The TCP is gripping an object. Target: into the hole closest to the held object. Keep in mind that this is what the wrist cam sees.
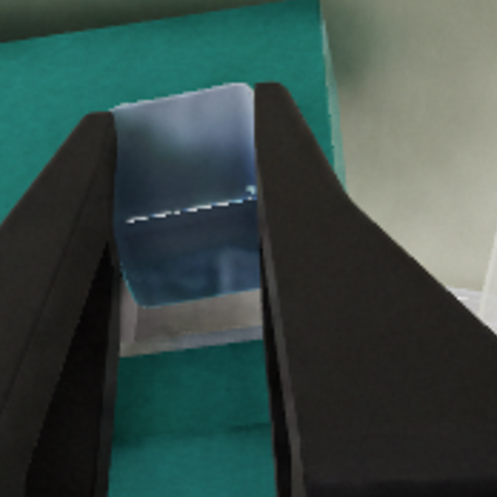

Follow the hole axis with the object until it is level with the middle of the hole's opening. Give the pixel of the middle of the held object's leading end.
(219, 270)
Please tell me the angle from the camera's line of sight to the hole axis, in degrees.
39°
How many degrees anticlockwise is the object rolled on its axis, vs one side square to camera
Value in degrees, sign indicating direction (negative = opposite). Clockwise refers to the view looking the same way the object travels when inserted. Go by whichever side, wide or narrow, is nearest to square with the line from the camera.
-11
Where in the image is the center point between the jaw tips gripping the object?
(187, 140)
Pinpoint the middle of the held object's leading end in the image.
(209, 238)
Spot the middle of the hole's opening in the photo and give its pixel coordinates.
(198, 262)
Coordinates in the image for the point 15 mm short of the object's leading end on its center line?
(185, 164)
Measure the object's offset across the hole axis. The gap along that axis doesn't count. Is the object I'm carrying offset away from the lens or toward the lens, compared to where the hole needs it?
It's offset toward the lens.
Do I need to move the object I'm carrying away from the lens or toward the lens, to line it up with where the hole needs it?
I need to move it away from the lens.
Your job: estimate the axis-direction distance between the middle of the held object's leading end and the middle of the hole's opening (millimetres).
6 mm
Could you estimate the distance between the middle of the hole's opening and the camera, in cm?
20.5 cm
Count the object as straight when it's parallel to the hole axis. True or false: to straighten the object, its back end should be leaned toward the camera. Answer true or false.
false
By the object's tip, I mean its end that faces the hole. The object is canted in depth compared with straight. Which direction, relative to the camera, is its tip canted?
Away from the camera
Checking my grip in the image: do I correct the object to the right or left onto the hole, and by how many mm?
Left, 2 mm
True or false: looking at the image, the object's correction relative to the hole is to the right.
False
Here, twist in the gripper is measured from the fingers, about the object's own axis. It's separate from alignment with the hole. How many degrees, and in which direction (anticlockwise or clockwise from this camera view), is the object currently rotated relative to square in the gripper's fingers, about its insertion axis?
5°, anticlockwise
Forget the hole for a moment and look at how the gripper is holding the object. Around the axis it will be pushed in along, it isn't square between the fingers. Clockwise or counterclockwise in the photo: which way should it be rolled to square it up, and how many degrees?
clockwise, 5 degrees
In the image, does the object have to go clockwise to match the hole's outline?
Yes.
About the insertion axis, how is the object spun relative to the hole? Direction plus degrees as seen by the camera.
CCW 3°
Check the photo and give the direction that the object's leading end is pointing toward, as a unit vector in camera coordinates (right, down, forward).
[0.16, 0.65, 0.74]
